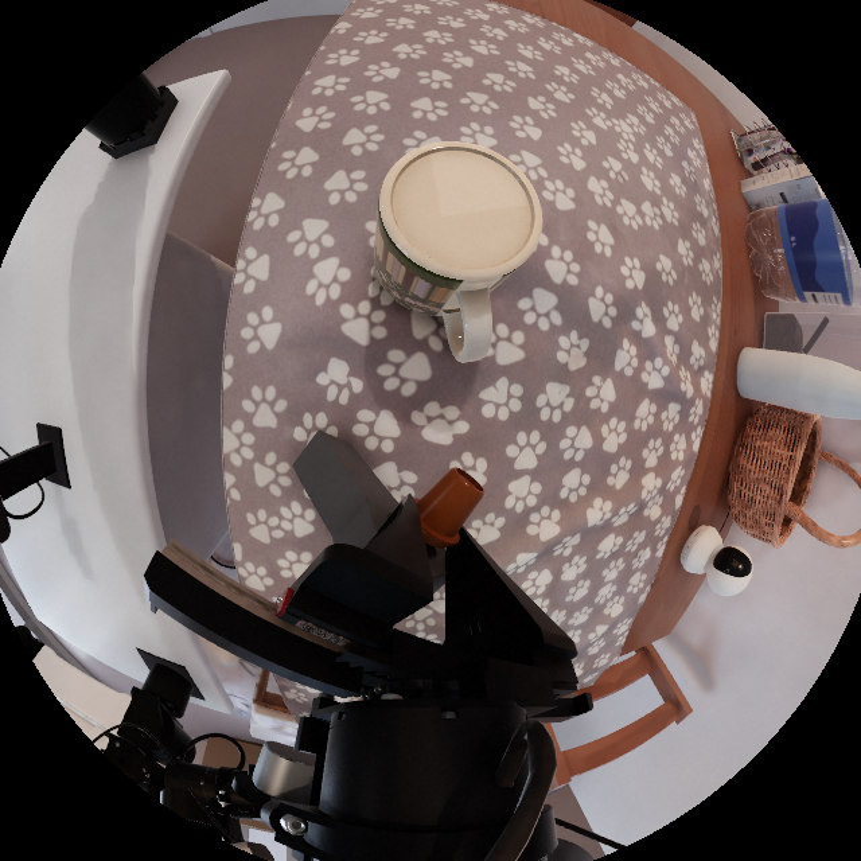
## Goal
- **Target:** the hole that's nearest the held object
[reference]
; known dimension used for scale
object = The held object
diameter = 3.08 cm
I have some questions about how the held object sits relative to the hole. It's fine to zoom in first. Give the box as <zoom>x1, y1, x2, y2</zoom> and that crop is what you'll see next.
<zoom>340, 450, 490, 600</zoom>
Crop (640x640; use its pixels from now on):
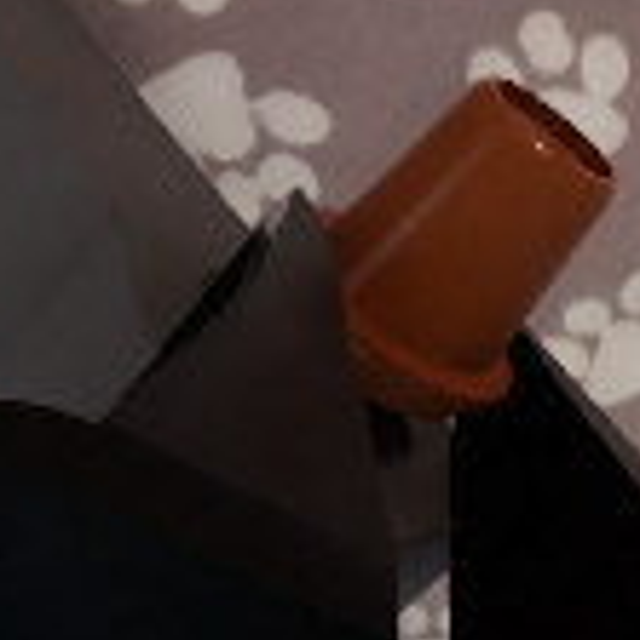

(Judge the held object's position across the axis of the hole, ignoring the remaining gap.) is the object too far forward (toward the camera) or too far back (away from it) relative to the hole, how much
too far forward, 3.6 mm

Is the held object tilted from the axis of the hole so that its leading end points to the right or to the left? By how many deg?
right, 1°

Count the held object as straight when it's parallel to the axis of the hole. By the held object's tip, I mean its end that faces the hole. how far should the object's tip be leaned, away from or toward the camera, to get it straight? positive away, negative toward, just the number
-6°

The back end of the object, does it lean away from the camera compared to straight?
No
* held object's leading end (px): (369, 339)
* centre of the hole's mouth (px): (309, 365)
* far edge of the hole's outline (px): (339, 334)
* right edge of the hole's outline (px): (411, 456)
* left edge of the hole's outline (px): (208, 271)
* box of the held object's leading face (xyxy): [273, 258, 461, 425]
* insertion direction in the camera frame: [-0.65, 0.76, 0.07]
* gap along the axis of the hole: 8.5 mm
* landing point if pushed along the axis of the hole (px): (321, 390)
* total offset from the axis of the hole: 4.7 mm
